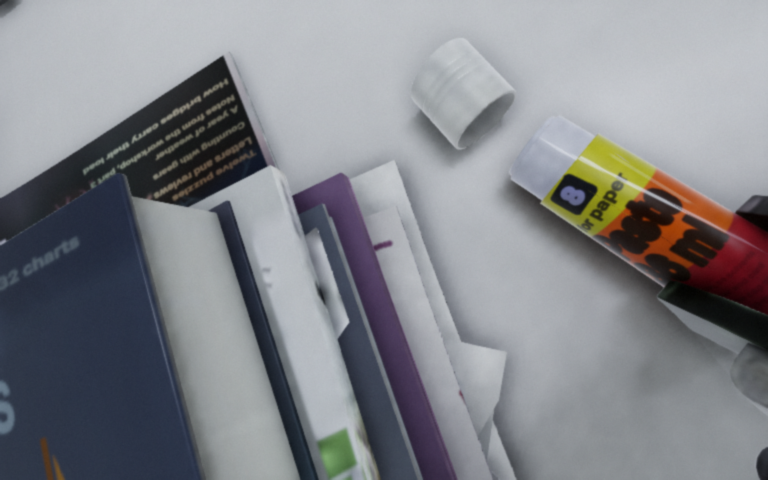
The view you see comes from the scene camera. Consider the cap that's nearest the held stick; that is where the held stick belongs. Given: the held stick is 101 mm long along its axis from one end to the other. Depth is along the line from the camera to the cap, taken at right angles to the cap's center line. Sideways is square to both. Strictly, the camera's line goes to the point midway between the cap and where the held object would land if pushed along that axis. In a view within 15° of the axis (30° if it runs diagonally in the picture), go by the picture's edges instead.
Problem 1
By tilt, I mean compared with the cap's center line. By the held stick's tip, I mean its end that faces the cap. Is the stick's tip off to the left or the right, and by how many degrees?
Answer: The left, 13°
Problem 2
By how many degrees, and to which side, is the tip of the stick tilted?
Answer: 13° to the left
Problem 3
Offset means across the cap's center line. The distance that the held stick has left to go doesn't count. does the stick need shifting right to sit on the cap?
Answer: no
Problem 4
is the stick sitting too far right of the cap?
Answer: yes
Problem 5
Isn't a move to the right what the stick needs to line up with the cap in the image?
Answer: No
